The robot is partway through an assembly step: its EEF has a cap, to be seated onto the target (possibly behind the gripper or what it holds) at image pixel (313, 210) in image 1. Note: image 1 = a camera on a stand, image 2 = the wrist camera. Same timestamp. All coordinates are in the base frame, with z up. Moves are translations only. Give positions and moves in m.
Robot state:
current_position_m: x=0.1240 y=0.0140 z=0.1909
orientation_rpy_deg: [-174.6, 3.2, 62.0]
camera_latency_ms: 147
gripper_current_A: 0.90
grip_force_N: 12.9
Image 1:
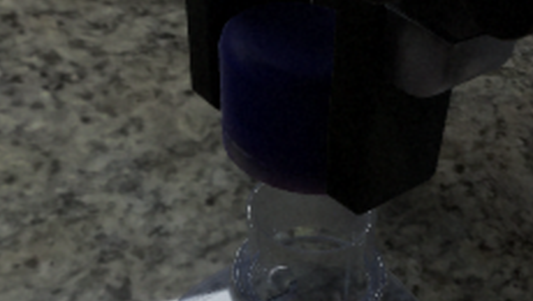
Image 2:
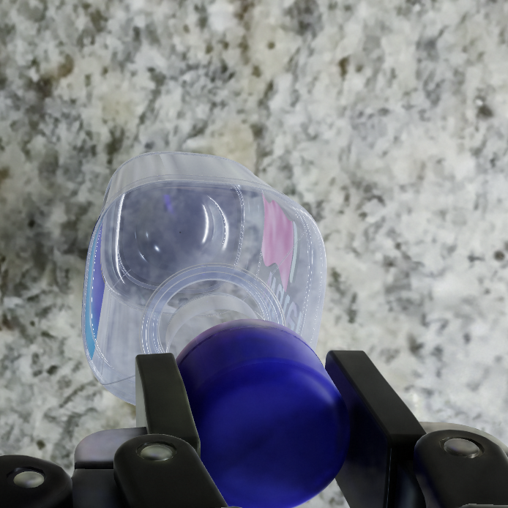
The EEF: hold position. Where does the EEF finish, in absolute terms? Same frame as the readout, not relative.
x=0.1240 y=0.0140 z=0.1909

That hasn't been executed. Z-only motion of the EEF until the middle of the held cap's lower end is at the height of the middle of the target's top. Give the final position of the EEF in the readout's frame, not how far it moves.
x=0.1240 y=0.0140 z=0.1776
